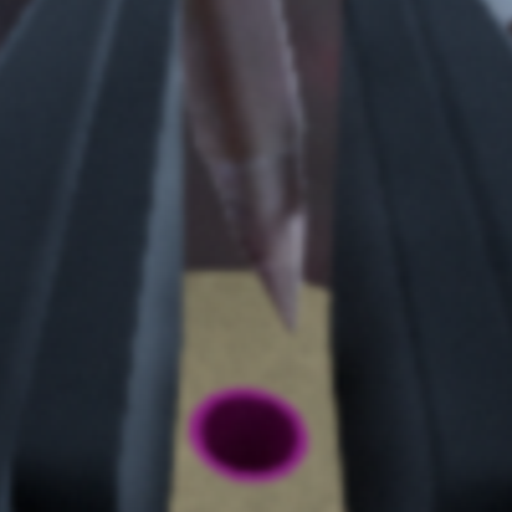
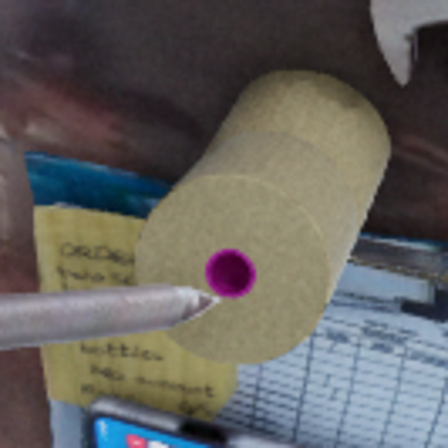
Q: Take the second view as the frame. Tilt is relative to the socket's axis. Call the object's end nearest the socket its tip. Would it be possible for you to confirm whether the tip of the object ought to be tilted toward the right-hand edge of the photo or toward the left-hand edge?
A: It ought to be tilted toward the left-hand edge.
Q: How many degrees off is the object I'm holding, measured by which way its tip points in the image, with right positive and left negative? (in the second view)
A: 20°
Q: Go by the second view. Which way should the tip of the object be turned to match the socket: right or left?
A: Left
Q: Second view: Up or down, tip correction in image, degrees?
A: Up 14°
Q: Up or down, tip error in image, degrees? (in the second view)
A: Down 14°
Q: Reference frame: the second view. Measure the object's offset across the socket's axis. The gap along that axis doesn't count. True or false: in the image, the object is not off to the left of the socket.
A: True
